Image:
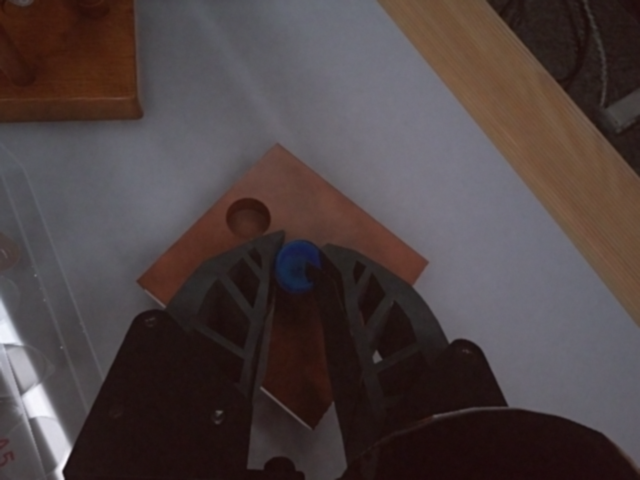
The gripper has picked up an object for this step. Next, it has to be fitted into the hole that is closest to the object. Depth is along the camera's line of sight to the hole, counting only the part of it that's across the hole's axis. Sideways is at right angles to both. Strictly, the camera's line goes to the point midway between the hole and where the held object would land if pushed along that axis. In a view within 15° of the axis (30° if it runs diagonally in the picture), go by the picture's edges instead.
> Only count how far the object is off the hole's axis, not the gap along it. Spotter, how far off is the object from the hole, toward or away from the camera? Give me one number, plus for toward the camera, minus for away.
+8.4 mm

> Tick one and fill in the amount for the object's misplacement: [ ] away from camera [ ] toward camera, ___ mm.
Toward camera, 8.4 mm

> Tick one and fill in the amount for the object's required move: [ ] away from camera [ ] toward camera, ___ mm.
Away from camera, 8.4 mm
